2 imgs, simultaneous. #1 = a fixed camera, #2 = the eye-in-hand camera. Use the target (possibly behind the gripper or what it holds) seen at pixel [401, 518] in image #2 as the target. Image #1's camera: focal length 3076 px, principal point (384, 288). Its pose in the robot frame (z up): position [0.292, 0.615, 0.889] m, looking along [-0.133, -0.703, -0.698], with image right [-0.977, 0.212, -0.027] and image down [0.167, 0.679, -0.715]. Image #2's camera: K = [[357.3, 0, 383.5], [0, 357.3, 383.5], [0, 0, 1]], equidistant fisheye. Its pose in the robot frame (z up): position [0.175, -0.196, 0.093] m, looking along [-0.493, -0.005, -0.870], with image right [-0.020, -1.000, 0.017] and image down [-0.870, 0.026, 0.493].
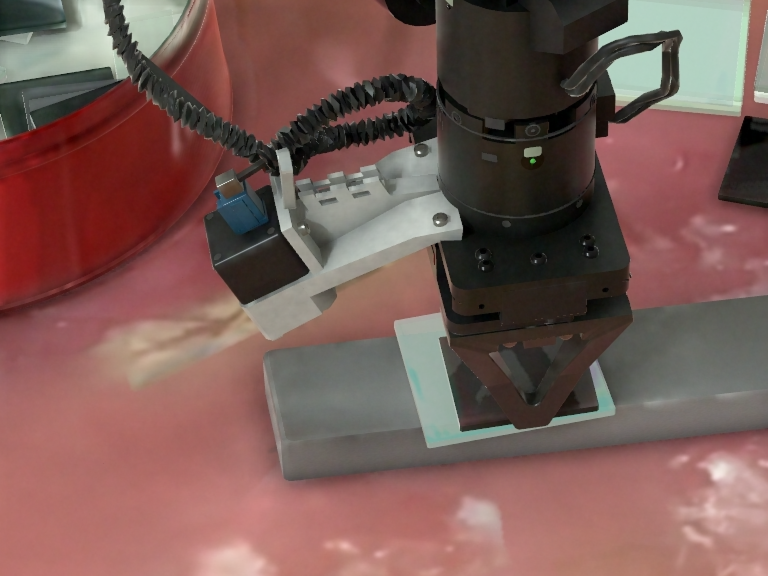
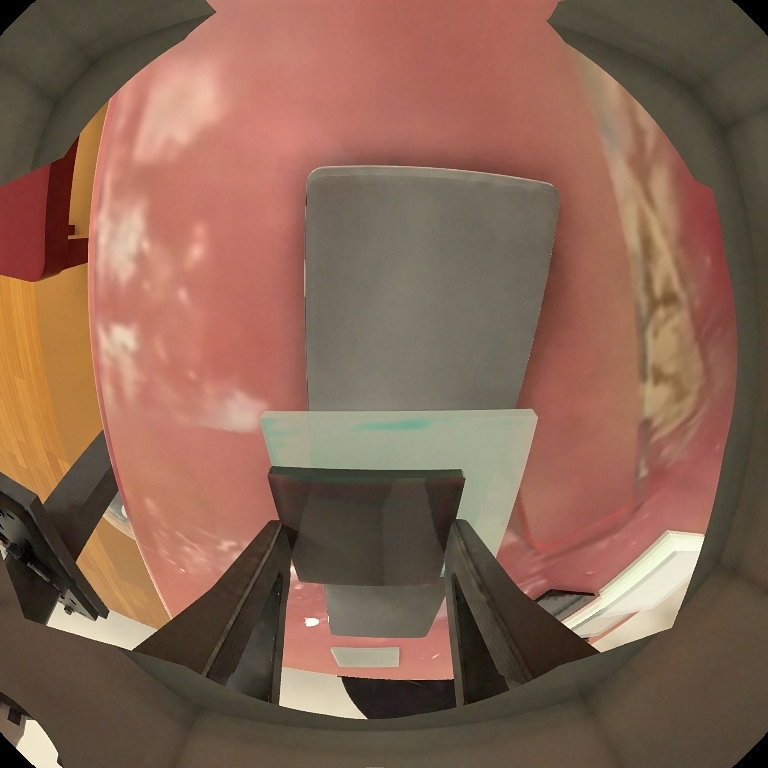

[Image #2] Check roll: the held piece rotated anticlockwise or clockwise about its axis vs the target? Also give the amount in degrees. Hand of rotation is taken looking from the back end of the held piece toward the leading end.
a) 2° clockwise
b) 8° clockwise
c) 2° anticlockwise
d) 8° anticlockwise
a
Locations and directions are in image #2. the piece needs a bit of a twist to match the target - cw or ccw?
ccw
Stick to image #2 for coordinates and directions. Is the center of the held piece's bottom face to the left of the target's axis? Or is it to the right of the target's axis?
left
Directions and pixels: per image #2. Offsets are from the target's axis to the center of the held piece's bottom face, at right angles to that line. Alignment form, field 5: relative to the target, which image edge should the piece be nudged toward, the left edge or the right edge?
Right edge
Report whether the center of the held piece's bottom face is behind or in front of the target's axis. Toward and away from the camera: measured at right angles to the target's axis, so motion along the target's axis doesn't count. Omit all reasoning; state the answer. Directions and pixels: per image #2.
behind
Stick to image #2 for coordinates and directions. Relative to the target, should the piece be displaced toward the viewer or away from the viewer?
Toward the viewer
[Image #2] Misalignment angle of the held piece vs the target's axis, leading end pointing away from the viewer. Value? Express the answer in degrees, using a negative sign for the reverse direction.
0
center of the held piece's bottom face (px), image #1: (519, 376)
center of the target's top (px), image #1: (501, 364)
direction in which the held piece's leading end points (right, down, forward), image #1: [0.03, 0.72, 0.69]
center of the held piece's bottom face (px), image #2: (367, 535)
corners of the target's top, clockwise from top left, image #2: (258, 417), (542, 409), (490, 572), (308, 579)
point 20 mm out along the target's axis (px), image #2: (405, 577)
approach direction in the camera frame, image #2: [-0.02, -0.49, 0.87]
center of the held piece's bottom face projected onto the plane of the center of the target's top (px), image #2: (367, 529)
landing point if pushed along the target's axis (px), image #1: (519, 380)
